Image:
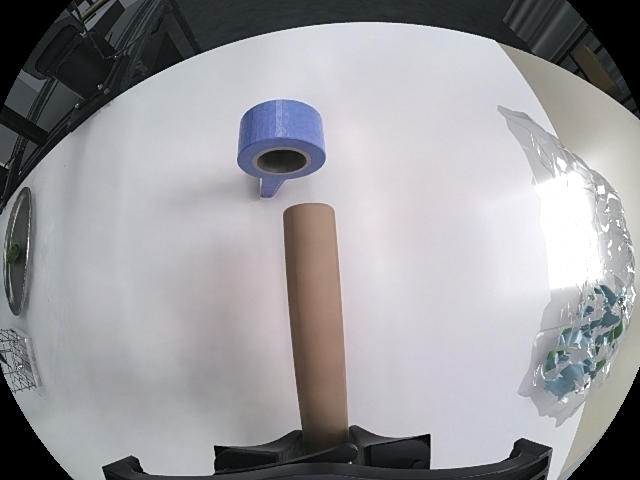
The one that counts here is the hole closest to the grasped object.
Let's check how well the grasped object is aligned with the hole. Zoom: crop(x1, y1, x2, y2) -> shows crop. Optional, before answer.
crop(140, 70, 490, 420)
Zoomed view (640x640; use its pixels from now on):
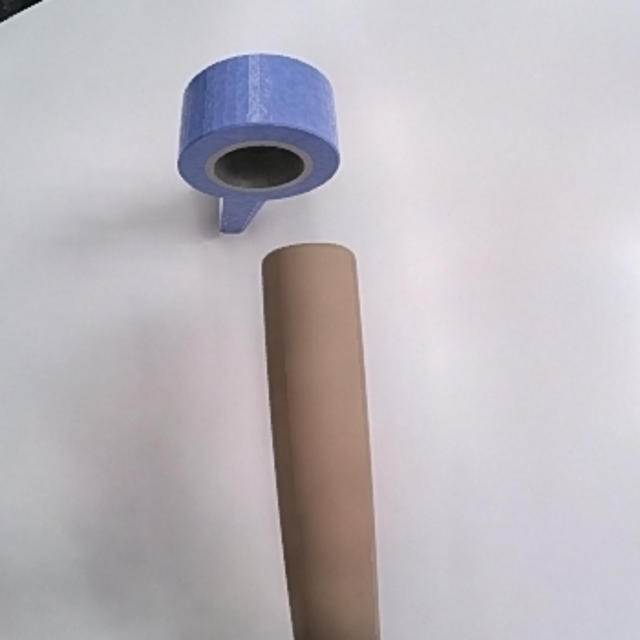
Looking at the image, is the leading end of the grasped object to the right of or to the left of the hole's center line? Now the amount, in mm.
13 mm right
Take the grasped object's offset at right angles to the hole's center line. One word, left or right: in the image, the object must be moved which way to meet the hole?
left
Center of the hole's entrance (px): (259, 168)
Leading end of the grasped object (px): (308, 253)
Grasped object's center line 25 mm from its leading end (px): (314, 344)
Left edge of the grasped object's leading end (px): (262, 255)
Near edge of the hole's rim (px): (255, 145)
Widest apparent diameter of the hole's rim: 92 px
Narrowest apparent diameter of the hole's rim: 43 px
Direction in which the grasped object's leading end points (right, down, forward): [-0.07, -0.99, 0.12]
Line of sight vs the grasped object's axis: 75°
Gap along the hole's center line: 27 mm
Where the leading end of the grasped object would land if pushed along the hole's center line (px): (302, 166)
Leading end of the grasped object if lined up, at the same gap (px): (261, 256)
